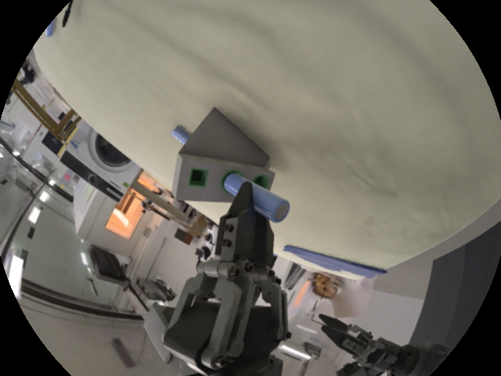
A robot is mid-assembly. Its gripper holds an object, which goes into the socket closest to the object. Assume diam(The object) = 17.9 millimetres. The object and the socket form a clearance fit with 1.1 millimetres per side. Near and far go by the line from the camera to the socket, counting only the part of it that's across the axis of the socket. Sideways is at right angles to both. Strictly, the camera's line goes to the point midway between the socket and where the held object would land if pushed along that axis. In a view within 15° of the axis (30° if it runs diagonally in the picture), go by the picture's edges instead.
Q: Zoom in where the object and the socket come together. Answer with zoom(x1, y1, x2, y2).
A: zoom(180, 130, 280, 230)
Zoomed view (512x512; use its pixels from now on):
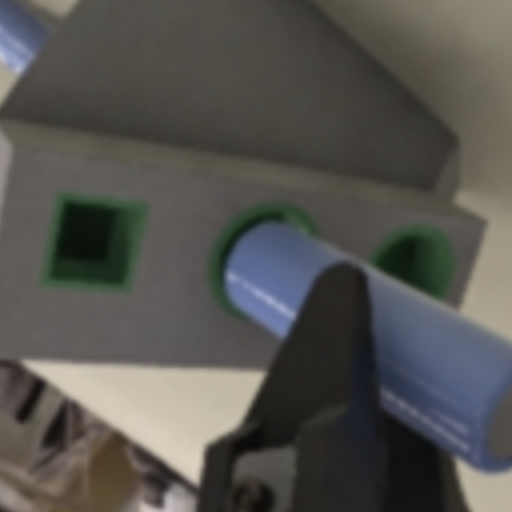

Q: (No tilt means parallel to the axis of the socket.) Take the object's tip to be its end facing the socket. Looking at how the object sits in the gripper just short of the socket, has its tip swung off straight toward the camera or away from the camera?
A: Its tip has swung 3° toward the camera.

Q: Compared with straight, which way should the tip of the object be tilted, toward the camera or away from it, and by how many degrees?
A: Away from the camera, 3°

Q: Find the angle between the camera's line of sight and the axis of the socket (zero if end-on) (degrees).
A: 34°

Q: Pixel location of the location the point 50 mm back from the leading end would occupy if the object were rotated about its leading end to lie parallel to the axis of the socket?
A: (418, 391)

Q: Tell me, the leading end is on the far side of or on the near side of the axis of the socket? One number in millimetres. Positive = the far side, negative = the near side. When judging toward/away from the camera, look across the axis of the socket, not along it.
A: -4.4

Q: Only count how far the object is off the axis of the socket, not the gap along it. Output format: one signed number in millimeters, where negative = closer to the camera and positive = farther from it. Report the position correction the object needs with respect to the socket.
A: 4.4

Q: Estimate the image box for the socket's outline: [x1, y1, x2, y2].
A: [219, 212, 312, 310]

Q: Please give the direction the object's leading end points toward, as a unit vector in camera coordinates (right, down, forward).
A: [-0.60, -0.34, 0.72]

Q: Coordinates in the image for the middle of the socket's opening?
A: (266, 262)

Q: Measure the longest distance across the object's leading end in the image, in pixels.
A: 97 px

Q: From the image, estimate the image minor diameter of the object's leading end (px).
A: 77 px

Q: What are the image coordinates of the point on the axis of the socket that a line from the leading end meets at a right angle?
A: (282, 275)

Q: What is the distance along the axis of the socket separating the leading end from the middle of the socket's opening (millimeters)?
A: 6.8 mm

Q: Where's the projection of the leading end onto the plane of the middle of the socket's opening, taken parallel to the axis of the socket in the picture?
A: (249, 254)
